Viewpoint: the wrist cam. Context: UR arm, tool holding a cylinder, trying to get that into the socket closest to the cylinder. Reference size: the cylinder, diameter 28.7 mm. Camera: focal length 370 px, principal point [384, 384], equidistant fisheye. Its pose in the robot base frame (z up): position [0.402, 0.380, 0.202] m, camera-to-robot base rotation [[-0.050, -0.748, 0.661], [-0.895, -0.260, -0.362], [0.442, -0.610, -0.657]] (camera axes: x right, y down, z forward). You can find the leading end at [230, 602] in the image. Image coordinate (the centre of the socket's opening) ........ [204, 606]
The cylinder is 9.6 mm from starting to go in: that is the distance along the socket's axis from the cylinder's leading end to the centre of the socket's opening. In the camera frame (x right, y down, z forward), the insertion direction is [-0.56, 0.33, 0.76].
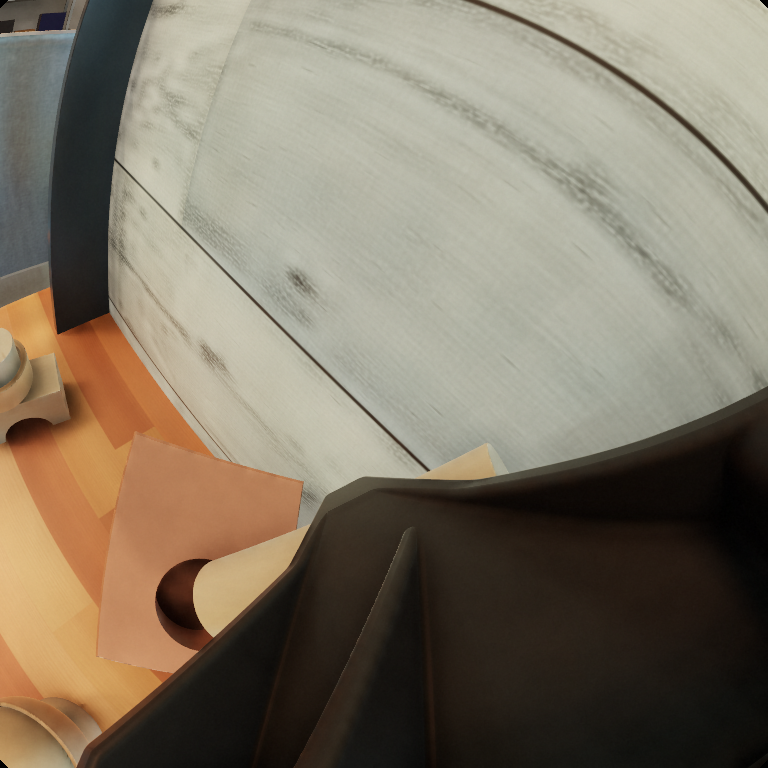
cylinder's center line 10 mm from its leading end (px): [251, 597]
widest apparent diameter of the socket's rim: 98 px
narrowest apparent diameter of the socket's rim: 90 px
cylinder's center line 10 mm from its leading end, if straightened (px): [237, 609]
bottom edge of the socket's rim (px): [205, 651]
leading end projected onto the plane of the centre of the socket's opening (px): [225, 596]
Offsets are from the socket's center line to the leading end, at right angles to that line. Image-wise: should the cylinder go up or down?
Down
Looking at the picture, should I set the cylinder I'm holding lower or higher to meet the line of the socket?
lower
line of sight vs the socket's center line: 14.4°
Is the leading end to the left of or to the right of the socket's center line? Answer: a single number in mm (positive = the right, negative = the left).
7.3
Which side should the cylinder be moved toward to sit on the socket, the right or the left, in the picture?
left
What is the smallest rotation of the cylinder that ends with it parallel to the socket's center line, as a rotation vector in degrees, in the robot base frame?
[-23, -22, -10]
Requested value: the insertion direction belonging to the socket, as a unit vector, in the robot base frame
[0.28, 0.14, -0.95]
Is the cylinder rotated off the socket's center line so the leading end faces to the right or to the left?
left
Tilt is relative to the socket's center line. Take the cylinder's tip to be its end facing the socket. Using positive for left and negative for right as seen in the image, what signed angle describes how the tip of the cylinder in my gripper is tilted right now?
26.3°
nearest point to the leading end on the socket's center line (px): [208, 613]
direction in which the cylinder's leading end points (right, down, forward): [-0.84, 0.48, 0.27]
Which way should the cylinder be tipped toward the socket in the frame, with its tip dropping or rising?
rising
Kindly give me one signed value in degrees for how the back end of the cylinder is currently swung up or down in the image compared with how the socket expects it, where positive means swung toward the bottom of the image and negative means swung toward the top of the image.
-19.4°
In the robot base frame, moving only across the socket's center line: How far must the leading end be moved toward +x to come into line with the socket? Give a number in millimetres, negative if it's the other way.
-4.7
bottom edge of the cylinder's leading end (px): [241, 645]
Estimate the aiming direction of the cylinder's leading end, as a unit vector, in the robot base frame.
[-0.14, 0.53, -0.84]
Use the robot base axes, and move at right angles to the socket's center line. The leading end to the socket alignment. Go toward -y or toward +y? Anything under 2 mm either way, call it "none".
+y
